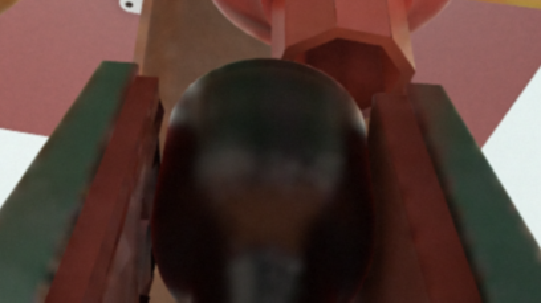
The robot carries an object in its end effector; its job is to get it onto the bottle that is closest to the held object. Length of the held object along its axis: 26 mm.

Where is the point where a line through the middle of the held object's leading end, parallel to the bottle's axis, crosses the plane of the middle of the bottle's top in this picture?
[267, 78]
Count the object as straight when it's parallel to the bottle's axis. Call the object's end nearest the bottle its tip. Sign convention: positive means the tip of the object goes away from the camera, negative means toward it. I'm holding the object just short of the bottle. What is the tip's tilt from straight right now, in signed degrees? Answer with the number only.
12
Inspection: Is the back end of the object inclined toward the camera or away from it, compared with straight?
The back end is inclined 12° toward the camera.
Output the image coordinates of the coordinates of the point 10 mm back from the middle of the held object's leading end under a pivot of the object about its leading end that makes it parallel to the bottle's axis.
[266, 227]
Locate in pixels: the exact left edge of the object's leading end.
[168, 140]
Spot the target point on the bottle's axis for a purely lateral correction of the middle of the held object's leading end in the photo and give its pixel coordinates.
[348, 137]
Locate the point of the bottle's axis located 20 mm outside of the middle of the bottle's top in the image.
[356, 249]
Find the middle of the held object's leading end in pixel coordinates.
[266, 137]
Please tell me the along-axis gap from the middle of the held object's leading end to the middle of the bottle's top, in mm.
7.8 mm
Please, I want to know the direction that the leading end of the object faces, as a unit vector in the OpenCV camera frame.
[0.02, -0.51, 0.86]
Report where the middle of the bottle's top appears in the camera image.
[343, 78]
